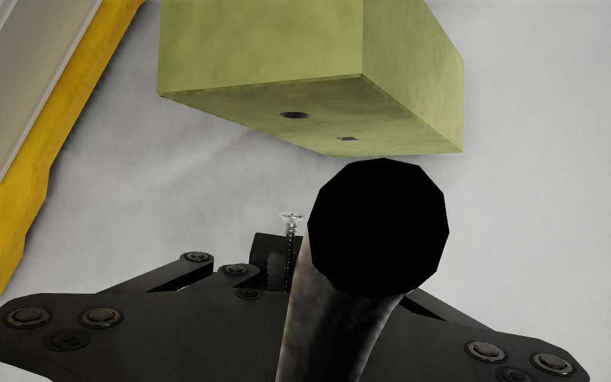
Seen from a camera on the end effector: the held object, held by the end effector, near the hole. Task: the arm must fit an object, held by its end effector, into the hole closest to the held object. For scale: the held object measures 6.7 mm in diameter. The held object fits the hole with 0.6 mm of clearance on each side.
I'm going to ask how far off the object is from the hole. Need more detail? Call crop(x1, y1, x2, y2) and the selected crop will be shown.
crop(190, 40, 430, 280)
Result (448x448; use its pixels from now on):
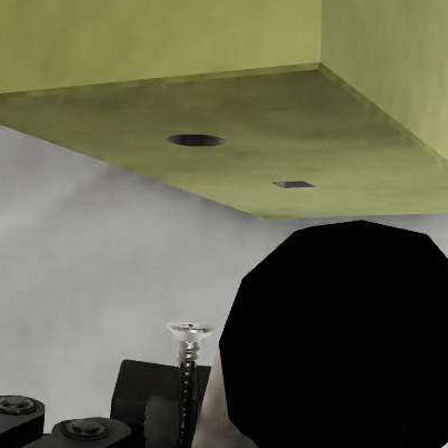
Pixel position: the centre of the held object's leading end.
(190, 325)
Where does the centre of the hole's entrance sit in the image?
(196, 140)
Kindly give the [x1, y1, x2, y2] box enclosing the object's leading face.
[167, 321, 214, 329]
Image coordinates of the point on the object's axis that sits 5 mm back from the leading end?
(187, 360)
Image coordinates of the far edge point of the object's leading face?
(191, 322)
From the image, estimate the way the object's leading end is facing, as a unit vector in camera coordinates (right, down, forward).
[0.10, -0.99, -0.09]
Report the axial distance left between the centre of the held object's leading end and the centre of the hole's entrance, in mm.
27 mm
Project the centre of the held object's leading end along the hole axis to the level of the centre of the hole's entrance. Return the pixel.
(197, 137)
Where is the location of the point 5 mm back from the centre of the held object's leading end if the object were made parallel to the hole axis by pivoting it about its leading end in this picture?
(189, 360)
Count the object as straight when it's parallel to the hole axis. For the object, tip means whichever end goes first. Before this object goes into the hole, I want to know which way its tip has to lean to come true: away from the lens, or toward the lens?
Away from the lens
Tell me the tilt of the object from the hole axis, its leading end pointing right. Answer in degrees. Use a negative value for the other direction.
+4
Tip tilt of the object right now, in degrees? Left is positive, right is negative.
-4°
